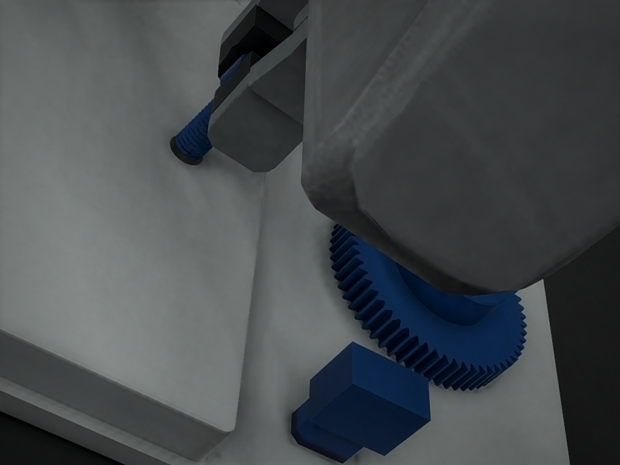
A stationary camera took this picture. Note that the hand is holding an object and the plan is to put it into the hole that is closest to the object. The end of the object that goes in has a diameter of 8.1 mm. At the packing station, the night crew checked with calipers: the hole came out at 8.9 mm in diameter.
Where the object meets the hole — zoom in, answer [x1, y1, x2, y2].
[130, 90, 230, 190]
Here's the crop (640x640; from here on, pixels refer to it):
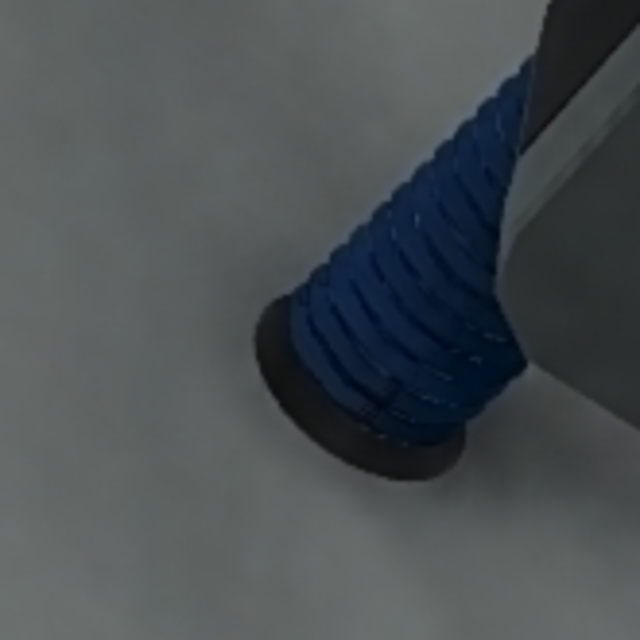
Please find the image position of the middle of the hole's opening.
[361, 384]
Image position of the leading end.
[372, 366]
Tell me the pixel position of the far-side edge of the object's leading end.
[408, 320]
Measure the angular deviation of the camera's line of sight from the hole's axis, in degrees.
54
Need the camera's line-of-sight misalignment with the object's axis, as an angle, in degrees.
58
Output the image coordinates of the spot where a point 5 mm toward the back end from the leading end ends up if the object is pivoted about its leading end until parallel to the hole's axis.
[440, 281]
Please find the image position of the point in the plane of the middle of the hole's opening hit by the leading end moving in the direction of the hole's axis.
[360, 381]
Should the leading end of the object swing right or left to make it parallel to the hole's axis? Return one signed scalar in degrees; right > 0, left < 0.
+6
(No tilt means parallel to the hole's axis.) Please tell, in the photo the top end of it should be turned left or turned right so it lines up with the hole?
left
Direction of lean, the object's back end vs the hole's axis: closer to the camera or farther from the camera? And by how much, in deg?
3° farther
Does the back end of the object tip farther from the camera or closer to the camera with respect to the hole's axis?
Farther
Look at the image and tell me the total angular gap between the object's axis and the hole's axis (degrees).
6
